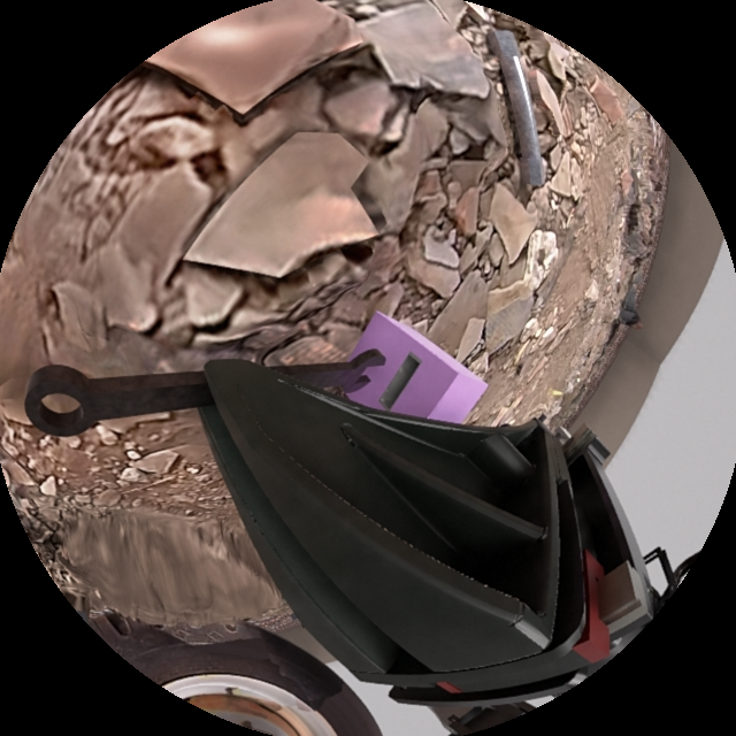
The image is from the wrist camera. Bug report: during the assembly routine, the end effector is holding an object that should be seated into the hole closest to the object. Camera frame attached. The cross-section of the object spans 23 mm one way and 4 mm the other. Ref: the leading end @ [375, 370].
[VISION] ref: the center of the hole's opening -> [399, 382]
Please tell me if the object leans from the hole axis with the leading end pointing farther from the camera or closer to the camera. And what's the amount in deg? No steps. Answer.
15° farther
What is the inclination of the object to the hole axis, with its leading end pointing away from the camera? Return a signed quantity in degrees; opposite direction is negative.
+15
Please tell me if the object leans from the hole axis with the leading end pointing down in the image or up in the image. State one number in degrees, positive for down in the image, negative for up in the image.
-12
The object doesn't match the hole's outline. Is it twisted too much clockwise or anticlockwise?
clockwise
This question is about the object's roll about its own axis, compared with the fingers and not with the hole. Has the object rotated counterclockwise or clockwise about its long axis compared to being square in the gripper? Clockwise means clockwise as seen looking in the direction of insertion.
clockwise
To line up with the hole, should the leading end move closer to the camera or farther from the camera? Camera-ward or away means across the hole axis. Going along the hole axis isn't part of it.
closer
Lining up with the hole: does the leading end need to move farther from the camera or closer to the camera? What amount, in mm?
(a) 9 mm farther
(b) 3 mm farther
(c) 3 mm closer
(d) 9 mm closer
c
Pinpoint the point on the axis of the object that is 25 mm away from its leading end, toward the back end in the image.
[339, 374]
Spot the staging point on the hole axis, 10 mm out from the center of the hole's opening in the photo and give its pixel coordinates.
[385, 378]
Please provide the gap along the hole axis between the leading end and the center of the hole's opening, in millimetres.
15
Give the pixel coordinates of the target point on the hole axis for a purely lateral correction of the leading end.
[378, 377]
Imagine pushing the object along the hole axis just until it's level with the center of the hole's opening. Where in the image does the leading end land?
[396, 376]
